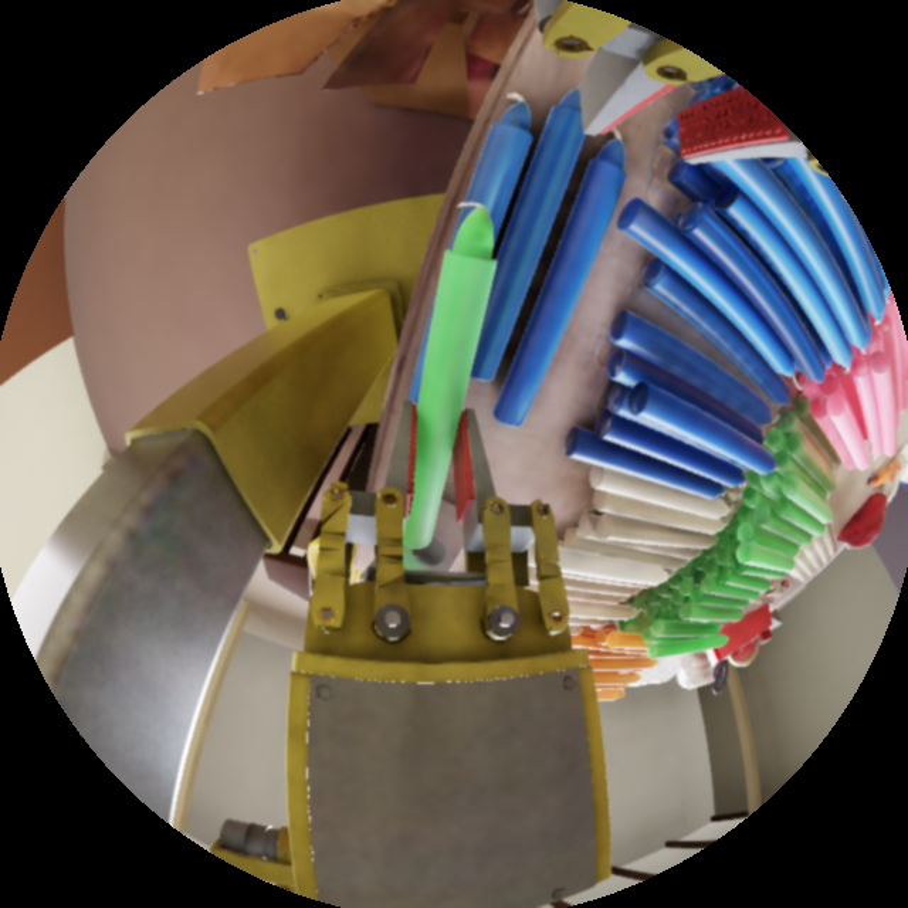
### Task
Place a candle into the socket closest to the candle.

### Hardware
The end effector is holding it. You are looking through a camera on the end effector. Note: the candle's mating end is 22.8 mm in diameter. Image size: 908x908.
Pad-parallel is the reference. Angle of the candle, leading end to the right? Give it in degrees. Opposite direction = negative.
0
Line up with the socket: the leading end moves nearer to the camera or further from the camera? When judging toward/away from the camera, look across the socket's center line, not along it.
Further
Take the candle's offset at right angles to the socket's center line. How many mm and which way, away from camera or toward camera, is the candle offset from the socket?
5 mm toward the camera.
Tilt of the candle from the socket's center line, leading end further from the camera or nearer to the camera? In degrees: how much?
Nearer, 1°
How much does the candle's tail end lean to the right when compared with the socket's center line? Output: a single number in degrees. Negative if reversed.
-6
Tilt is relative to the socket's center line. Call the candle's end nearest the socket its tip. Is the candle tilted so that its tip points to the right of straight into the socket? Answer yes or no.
yes
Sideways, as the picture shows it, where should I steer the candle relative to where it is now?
Further right
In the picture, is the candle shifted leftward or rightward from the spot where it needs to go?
It's shifted leftward.
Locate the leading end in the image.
(415, 536)
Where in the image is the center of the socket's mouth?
(429, 550)
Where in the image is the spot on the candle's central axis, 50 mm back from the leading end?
(424, 485)
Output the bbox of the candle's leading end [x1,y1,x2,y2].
[399, 524, 431, 549]
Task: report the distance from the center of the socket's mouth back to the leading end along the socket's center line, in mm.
16 mm
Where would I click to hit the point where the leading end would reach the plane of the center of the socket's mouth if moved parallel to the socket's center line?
(411, 549)
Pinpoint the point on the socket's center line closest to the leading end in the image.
(434, 538)
